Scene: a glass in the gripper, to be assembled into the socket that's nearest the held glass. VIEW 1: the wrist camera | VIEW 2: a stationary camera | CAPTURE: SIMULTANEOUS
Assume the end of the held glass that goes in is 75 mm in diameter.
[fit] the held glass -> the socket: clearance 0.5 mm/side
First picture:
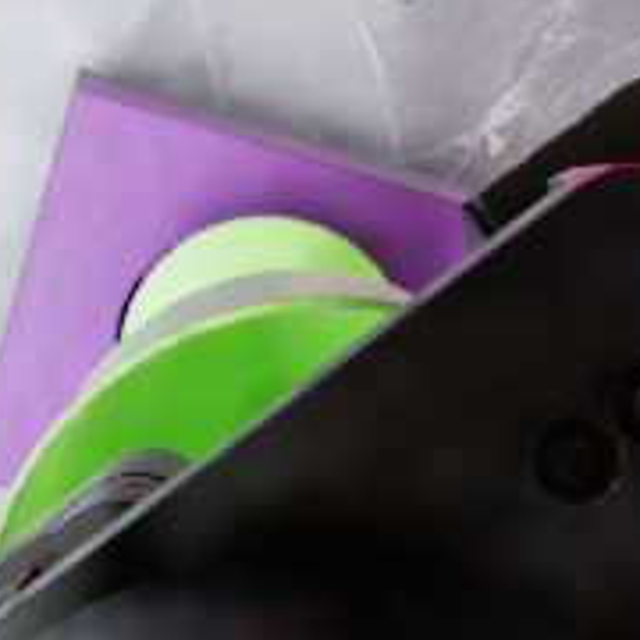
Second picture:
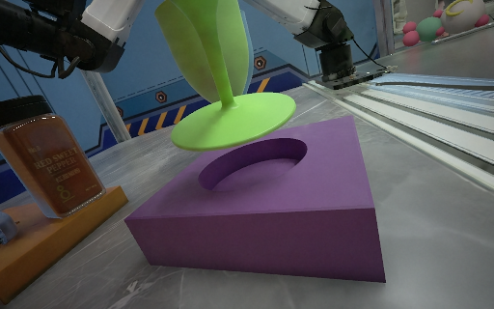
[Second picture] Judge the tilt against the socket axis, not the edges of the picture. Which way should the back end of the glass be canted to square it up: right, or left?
It should be canted left.
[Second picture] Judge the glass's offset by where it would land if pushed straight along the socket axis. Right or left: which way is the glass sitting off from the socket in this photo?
left
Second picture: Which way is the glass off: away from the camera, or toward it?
toward
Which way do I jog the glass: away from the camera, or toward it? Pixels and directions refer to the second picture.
away
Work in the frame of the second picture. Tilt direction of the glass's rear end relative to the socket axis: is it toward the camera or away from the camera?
Toward
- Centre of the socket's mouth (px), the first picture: (248, 349)
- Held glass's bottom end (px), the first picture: (265, 360)
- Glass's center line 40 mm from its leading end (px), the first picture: (273, 395)
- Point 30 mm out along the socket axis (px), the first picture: (259, 391)
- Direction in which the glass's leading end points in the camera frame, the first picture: [-0.06, -0.11, 0.99]
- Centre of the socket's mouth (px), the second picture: (250, 160)
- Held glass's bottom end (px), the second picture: (232, 118)
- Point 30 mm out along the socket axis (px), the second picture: (237, 118)
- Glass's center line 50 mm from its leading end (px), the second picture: (205, 24)
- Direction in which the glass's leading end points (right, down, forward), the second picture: [0.23, 0.84, 0.49]
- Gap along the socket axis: 0.032 m
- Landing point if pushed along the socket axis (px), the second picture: (248, 166)
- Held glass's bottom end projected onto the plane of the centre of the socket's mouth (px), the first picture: (252, 317)
